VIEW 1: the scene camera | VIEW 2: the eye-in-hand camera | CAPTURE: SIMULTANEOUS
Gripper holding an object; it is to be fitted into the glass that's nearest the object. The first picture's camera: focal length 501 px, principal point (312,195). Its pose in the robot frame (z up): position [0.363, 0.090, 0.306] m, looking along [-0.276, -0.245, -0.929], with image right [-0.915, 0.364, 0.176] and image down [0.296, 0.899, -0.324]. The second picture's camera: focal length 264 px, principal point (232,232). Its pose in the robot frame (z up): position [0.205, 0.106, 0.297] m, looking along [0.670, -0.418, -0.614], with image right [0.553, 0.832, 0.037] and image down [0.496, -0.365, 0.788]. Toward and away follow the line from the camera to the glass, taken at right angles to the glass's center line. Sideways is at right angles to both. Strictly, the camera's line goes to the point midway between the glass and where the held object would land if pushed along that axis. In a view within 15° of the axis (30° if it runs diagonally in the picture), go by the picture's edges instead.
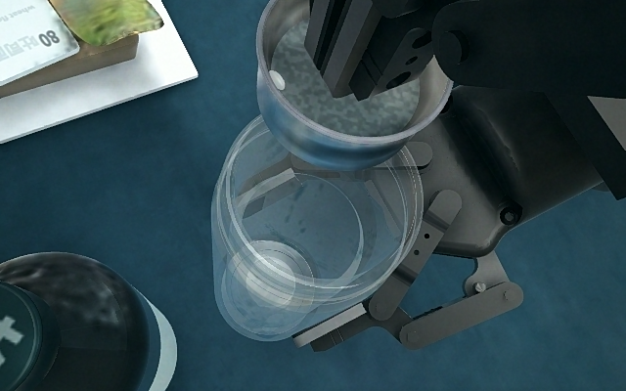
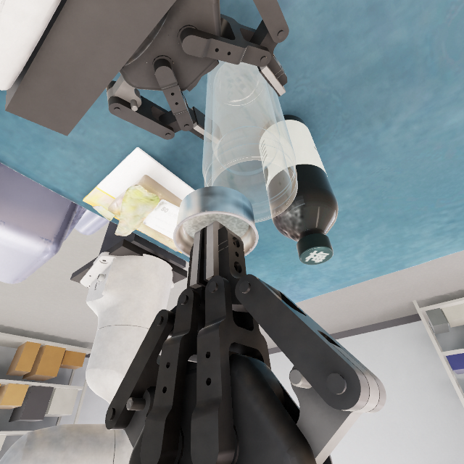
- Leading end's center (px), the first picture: (339,95)
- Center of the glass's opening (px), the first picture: (326,187)
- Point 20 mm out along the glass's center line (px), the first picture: (341,161)
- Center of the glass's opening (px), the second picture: (251,194)
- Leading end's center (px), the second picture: (216,213)
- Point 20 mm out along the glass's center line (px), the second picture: (254,216)
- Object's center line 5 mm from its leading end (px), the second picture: (216,219)
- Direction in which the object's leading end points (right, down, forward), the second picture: [-0.03, -0.79, 0.61]
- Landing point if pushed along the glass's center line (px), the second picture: (216,199)
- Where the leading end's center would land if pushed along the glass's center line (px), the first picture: (329,116)
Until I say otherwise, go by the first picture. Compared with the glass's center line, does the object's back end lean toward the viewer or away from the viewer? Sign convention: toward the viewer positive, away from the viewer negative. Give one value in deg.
-0.4
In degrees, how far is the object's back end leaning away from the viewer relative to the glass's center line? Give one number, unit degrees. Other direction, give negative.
0.4
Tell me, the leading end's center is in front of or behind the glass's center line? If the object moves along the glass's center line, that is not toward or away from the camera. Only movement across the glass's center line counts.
Behind
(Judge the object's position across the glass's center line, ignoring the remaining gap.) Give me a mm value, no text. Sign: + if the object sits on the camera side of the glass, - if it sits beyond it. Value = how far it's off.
-22
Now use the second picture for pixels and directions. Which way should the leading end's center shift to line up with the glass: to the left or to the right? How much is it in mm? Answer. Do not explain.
24 mm right
